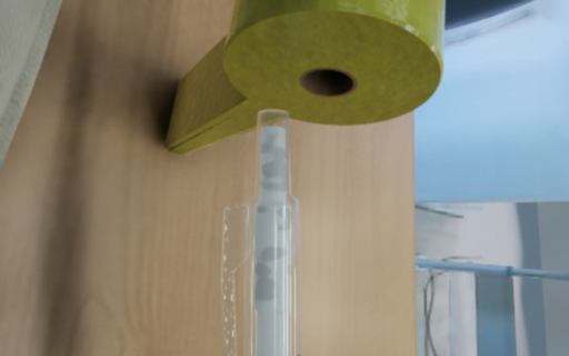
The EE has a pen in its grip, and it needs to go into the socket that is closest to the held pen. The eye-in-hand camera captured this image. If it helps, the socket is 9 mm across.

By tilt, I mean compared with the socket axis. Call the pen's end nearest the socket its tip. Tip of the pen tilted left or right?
Left
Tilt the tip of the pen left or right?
Right
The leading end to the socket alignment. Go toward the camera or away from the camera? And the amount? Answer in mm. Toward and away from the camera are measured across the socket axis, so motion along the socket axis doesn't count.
1.8 mm toward
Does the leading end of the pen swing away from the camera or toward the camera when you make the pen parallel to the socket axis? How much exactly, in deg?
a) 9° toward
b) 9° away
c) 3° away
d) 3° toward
b
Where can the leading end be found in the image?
[273, 111]
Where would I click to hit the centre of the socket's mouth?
[328, 83]
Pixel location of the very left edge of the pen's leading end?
[257, 111]
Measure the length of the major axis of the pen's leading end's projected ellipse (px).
31
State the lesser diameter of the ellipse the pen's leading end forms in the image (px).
8
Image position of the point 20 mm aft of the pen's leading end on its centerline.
[273, 223]
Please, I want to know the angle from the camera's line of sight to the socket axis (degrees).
61
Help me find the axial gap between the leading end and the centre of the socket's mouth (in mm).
6.0
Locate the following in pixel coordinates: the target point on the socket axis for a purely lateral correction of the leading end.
[324, 114]
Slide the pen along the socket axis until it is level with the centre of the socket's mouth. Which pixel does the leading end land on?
[277, 81]
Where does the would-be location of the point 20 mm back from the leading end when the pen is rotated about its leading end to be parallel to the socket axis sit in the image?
[256, 221]
